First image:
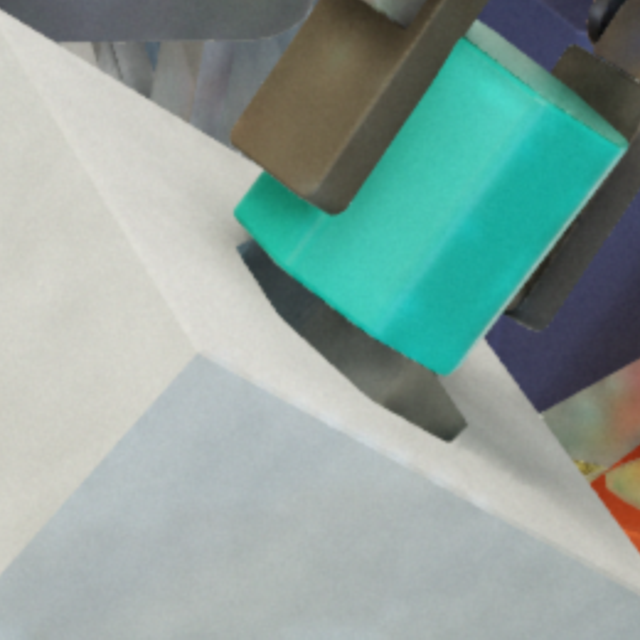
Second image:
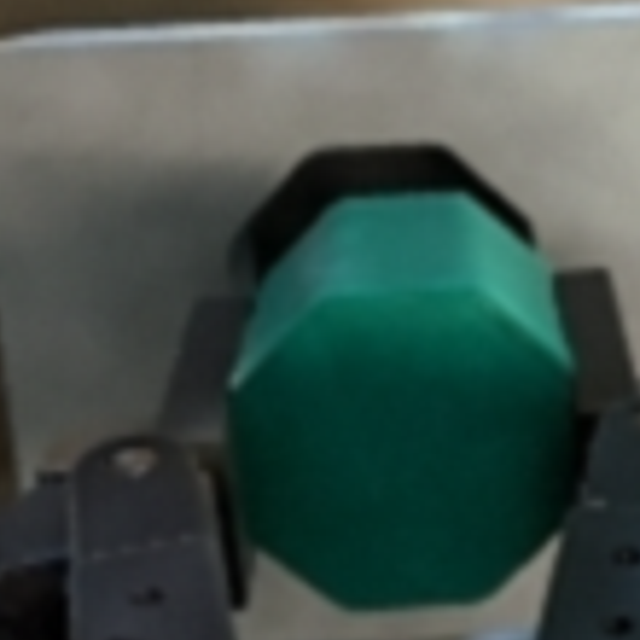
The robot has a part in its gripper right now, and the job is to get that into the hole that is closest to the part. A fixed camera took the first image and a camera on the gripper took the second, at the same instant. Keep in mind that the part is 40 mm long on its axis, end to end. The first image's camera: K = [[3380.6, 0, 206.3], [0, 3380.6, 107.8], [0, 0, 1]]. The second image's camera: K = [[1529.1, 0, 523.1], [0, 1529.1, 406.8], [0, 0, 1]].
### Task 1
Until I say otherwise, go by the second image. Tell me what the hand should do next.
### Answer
Swing the part's back end 6° toward the top of the picture, pivoting on its leading end. Move the part 3.2 mm to the left and 4.0 mm toward the top of the picture. Then guide it straight in.
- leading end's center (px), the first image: (345, 292)
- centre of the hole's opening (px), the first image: (353, 337)
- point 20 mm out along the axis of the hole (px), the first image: (448, 231)
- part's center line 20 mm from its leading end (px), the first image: (431, 177)
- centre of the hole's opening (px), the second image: (385, 296)
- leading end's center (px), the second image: (409, 332)
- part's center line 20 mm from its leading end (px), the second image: (408, 390)
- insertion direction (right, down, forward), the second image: [-0.05, -0.29, 0.96]
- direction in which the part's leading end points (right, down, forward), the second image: [-0.06, -0.39, 0.92]
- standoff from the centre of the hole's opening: 3.8 mm
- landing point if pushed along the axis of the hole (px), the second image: (409, 325)
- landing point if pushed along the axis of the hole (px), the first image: (327, 311)
